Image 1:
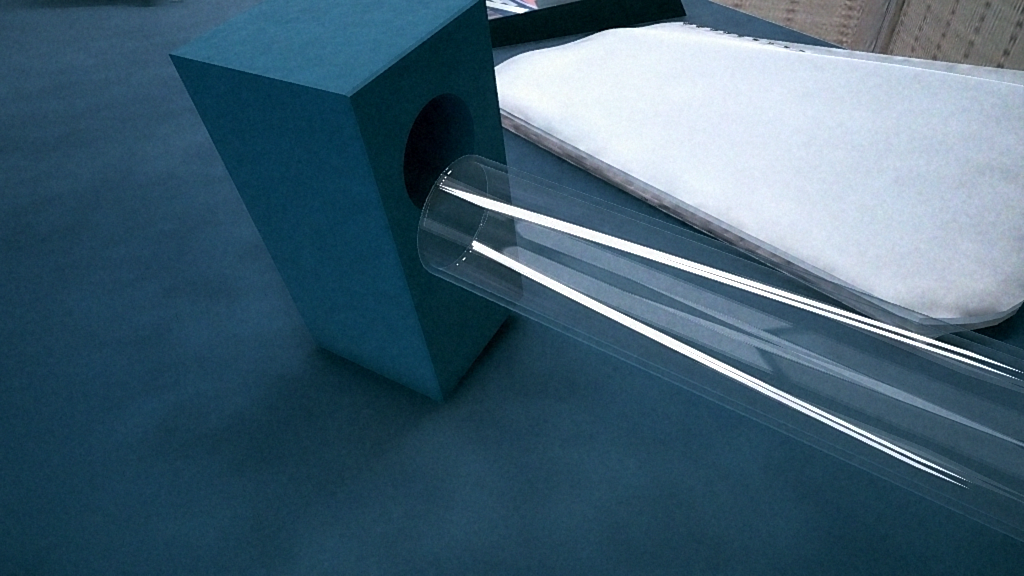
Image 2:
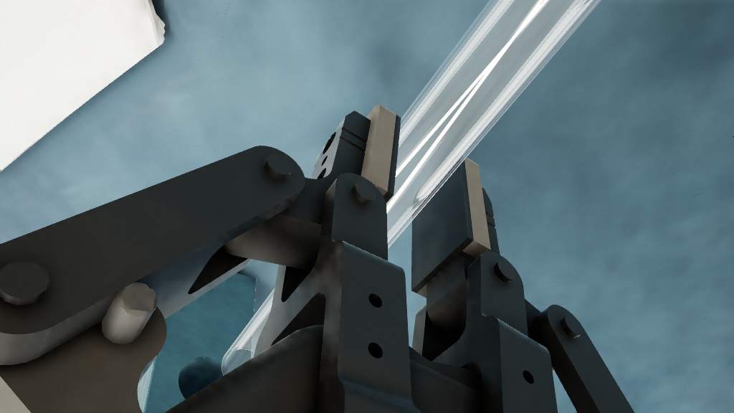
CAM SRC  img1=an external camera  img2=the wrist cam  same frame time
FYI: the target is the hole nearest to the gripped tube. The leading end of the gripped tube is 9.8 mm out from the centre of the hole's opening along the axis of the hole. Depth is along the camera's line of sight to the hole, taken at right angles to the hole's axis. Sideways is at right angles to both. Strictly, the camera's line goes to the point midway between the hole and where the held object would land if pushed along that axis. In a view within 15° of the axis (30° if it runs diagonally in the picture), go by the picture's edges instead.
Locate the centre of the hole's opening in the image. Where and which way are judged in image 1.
[441, 154]
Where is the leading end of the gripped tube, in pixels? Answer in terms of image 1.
[455, 215]
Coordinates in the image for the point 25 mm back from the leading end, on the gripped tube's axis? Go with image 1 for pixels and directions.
[599, 273]
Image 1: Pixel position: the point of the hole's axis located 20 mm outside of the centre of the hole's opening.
[544, 181]
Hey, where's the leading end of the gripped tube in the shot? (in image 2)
[246, 370]
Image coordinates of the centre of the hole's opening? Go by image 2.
[206, 382]
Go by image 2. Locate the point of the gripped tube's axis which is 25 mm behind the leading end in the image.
[279, 330]
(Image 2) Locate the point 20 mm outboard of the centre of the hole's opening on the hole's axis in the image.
[228, 354]
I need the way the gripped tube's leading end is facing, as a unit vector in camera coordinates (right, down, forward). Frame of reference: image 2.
[-0.54, 0.69, 0.48]
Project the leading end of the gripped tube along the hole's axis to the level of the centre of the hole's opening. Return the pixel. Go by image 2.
[235, 383]
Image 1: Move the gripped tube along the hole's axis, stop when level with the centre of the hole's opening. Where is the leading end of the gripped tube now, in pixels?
[405, 199]
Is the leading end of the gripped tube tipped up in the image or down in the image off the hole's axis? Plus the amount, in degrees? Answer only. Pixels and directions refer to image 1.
4 degrees up
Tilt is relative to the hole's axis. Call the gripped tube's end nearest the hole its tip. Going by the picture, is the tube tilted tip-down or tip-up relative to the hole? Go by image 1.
tip-up
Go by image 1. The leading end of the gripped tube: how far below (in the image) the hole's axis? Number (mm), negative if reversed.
8.8
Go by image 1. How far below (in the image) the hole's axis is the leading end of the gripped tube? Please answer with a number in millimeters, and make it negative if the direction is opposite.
8.8
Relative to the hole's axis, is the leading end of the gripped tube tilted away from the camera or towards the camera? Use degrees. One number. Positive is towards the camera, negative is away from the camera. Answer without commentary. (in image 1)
2
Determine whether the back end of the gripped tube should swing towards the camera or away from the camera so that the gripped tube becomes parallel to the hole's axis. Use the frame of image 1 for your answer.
Towards
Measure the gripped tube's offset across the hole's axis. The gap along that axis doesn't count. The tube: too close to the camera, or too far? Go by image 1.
Too close
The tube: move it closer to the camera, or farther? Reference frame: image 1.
Farther
